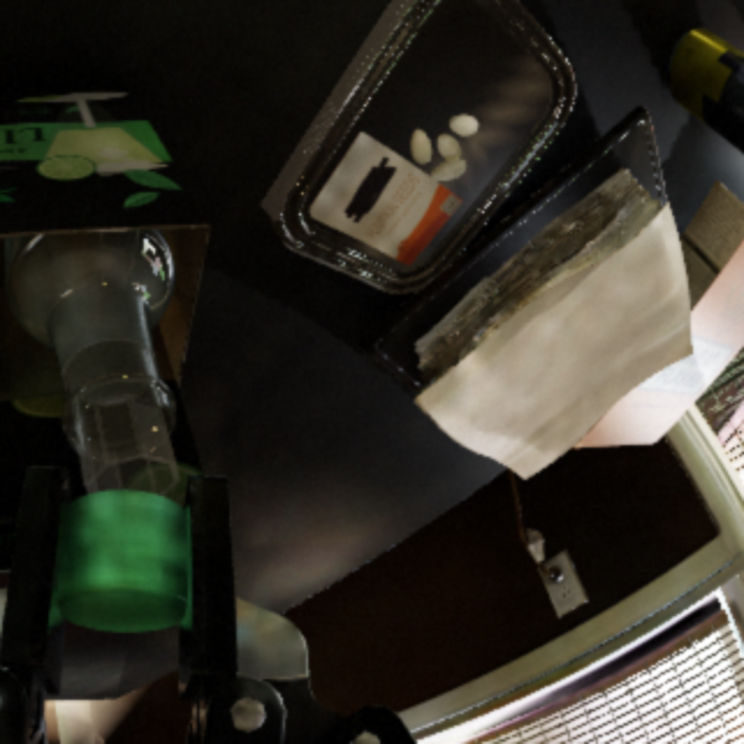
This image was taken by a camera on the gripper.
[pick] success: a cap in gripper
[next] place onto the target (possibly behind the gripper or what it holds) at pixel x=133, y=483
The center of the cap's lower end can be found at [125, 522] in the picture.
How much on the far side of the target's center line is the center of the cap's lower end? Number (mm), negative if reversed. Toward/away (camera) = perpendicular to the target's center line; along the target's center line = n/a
-2
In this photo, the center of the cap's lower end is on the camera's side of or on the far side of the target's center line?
Camera's side
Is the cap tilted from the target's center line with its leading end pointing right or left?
Right
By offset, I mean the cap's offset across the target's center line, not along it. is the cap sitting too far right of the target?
no
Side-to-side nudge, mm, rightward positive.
3 mm
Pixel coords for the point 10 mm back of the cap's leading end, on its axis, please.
[123, 570]
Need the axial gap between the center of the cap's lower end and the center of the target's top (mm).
10
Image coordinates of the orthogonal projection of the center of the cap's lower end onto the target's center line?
[142, 524]
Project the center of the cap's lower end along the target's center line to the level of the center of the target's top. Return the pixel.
[117, 480]
